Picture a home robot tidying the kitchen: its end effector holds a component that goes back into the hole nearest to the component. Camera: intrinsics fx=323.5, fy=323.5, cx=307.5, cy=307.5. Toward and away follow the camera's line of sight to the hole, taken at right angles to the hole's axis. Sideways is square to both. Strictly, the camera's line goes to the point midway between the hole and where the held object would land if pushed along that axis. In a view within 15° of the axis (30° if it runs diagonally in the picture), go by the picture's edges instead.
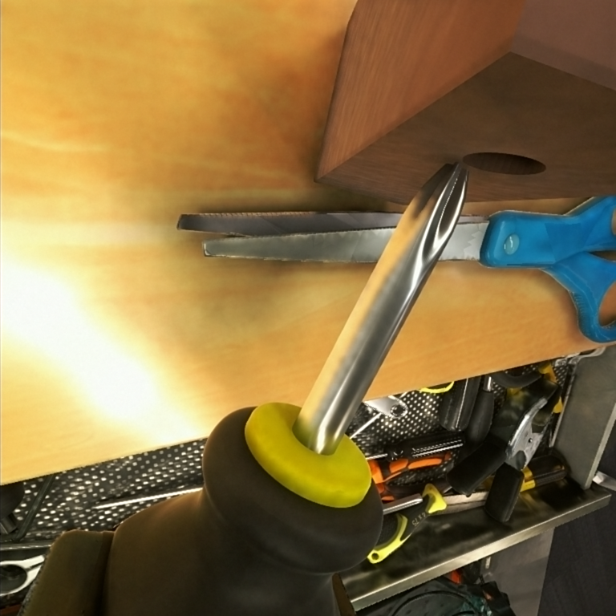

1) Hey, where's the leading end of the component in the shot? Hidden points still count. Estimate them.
(457, 167)
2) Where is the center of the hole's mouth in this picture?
(501, 164)
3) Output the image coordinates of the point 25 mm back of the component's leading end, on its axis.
(355, 357)
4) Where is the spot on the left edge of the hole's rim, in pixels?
(461, 158)
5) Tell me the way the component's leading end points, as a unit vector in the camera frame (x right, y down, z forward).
[0.45, -0.89, -0.10]
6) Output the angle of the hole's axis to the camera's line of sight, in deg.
76.3
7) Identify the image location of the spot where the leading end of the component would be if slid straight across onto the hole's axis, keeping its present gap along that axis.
(499, 169)
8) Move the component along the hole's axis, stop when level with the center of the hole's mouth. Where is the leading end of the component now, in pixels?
(458, 162)
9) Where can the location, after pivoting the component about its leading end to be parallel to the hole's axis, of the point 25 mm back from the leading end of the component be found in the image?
(393, 363)
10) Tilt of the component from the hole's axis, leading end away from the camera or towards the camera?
Away
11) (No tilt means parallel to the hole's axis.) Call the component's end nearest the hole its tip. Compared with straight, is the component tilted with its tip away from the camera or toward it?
It's tilted with its tip away from the camera.
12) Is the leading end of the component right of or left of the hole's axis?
Left
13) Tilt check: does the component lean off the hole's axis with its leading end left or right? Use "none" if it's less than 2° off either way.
Right
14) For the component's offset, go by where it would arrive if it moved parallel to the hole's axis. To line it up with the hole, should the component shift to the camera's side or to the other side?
the camera's side
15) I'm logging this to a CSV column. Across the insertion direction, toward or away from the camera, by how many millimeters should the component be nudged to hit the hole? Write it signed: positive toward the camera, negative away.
2.0
